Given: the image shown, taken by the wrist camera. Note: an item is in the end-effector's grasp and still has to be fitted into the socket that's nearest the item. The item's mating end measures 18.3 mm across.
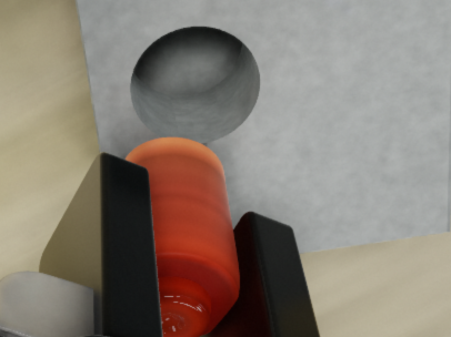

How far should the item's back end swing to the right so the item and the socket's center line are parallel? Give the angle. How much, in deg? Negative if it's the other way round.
9
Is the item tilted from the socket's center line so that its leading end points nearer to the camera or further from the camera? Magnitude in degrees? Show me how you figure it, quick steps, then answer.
If it were straight, the item would be seen about 31° from end-on
It's seen about 44° from end-on
Its back end leans 44 - 31 = 13° further from the camera, so its leading end points nearer to the camera
So: nearer, 13 degrees
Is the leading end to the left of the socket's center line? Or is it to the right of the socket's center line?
left
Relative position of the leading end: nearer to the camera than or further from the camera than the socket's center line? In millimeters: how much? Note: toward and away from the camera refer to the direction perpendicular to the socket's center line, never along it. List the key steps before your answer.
Leading end at (172, 174), socket at (195, 87)
Gap along the axis ≈ 2.2 mm
Pushed straight in, it lands at (170, 167)
Its miss has a component of 72.7 px further from the camera
Scale that way ≈ 5.86 px/mm
Offset = 72.7 / 5.86 = 12.4 mm
So: further, 12.4 mm
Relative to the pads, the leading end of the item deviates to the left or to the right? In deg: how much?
left, 1 degree
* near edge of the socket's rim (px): (182, 28)
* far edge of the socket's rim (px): (207, 142)
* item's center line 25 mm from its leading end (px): (169, 304)
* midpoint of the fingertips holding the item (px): (163, 247)
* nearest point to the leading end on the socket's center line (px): (197, 93)
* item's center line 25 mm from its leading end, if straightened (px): (190, 271)
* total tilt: 15 degrees
